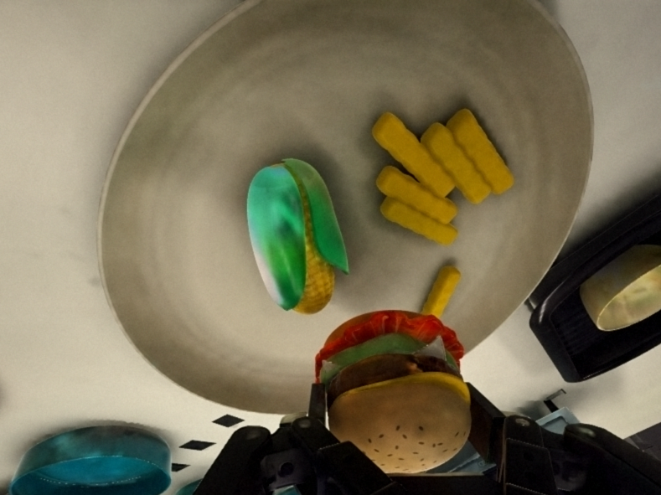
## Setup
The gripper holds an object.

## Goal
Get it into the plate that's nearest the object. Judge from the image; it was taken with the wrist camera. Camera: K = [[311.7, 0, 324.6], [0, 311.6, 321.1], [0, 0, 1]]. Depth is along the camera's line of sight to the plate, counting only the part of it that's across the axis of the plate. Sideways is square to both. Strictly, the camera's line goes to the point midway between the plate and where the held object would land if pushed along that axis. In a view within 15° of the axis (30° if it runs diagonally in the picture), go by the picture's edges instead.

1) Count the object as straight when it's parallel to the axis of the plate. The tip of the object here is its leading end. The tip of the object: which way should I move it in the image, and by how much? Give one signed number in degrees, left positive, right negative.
14°

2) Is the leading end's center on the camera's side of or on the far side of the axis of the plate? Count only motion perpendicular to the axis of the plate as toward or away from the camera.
far side

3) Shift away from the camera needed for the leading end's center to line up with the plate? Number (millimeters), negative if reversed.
-23.5
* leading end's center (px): (382, 348)
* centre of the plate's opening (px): (366, 295)
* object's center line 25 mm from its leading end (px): (388, 387)
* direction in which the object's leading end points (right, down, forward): [-0.01, -0.75, 0.66]
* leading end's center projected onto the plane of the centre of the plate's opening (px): (369, 323)
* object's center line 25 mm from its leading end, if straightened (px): (400, 385)
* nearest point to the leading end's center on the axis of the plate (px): (380, 321)
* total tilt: 15 degrees
